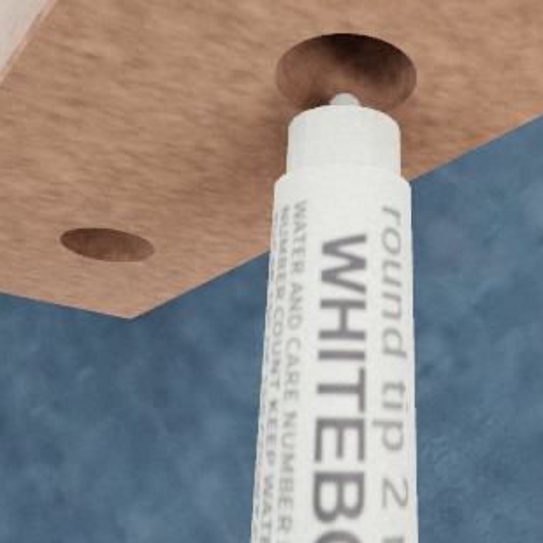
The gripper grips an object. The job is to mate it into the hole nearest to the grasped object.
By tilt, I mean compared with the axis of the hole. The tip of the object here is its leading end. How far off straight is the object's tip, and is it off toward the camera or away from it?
5.1°, toward the camera
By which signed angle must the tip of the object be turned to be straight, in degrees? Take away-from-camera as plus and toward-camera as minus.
+5.1°
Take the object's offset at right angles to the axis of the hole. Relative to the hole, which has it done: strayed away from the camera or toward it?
away
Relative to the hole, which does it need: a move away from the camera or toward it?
toward
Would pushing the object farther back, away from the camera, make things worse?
Yes
